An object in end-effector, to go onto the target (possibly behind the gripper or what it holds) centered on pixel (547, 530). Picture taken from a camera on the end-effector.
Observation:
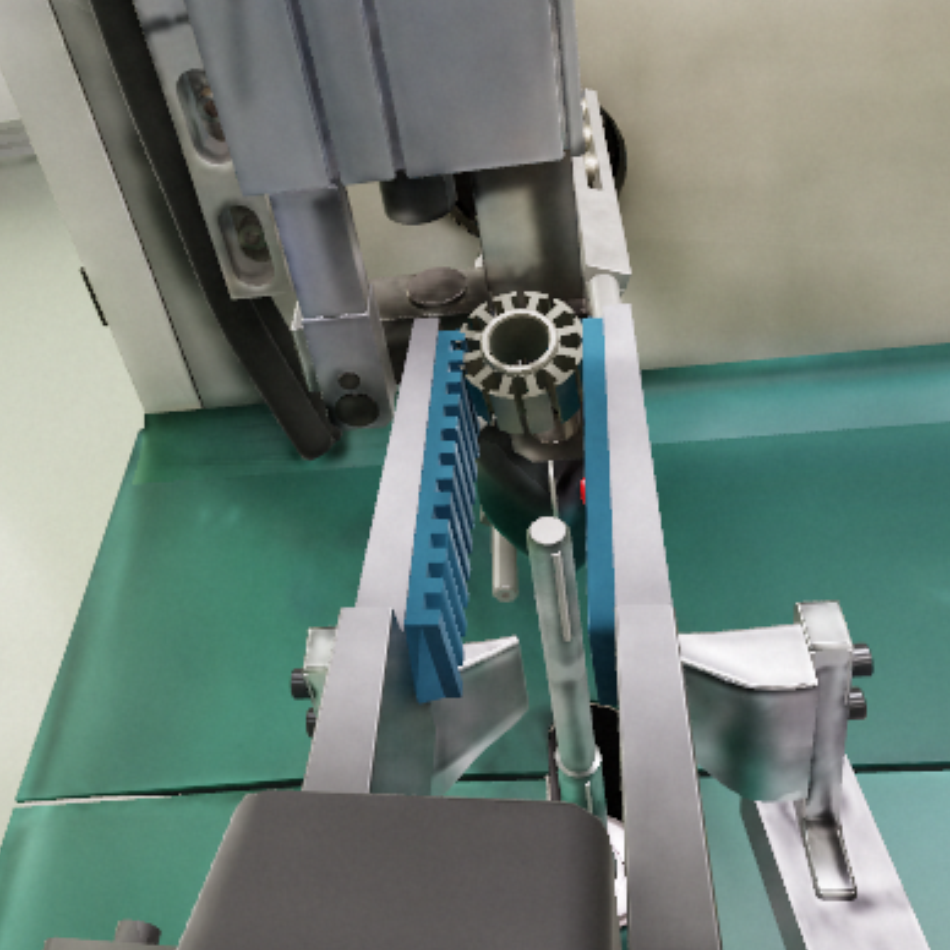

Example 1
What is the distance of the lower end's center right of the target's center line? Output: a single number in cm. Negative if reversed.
0.0
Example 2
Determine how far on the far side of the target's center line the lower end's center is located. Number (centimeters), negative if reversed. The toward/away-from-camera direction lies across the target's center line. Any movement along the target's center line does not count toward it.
-0.6
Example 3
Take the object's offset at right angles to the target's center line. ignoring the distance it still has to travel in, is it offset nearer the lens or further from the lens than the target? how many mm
nearer the lens, 6 mm
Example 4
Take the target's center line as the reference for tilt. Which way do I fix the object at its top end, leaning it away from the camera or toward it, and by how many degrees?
Away from the camera, 15°
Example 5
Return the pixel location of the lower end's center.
x=528, y=384
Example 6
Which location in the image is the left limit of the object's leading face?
x=468, y=392
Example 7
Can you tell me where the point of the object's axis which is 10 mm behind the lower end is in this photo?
x=519, y=345
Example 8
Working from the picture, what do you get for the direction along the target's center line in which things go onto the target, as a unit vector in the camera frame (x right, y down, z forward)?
[0.18, 0.79, 0.59]
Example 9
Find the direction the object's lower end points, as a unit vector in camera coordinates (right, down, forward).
[0.23, 0.59, 0.77]
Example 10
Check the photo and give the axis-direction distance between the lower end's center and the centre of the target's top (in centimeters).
3.9 cm
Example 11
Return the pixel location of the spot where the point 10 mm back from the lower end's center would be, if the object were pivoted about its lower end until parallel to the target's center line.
x=521, y=330
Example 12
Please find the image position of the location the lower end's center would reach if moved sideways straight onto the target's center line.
x=524, y=357
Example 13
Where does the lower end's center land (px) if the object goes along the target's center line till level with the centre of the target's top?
x=551, y=557
